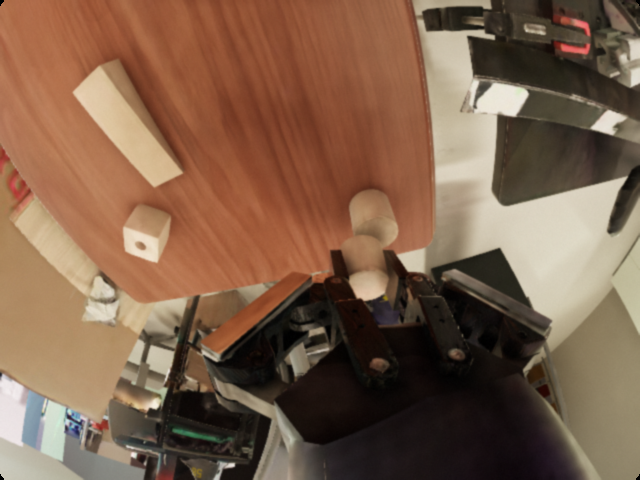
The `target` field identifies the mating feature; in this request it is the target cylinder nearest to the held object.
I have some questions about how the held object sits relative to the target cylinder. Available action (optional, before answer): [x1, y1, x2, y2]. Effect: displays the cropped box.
[310, 190, 440, 320]
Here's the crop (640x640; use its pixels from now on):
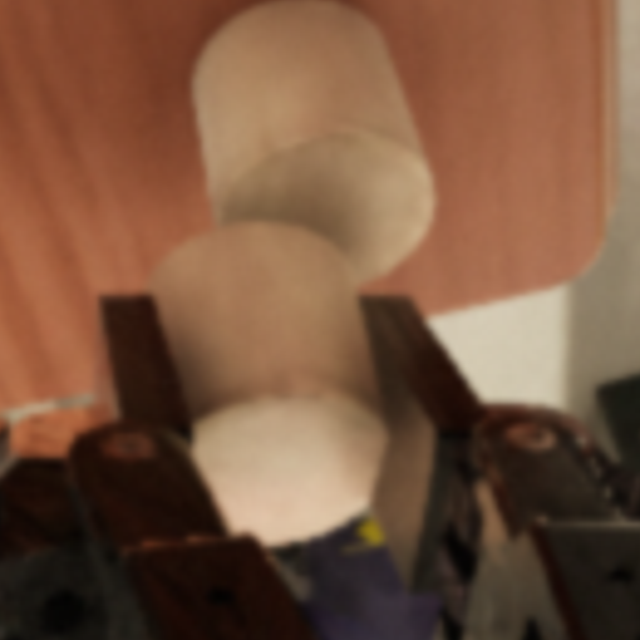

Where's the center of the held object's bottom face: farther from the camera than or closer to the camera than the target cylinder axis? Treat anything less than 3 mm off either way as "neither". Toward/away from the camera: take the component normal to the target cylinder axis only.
farther

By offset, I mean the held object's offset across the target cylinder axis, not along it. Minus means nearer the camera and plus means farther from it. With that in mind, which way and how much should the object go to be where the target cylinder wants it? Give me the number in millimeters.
-9 mm

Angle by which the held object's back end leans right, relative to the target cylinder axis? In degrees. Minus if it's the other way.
0

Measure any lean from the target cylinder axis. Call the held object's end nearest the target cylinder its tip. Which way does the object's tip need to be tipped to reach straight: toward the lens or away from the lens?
Toward the lens, by 3°.

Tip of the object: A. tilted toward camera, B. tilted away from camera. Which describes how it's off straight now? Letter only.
B

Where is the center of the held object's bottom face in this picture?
[246, 302]

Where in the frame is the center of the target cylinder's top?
[326, 219]

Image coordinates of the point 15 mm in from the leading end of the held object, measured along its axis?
[262, 387]

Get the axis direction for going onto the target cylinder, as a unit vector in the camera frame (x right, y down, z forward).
[-0.03, -0.70, 0.71]

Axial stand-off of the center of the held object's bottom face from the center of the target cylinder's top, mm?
3 mm

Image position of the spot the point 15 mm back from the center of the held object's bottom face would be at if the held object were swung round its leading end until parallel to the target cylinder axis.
[262, 390]

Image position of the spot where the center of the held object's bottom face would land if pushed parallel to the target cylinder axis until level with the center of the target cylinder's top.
[243, 285]

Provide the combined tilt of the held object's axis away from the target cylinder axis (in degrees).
3
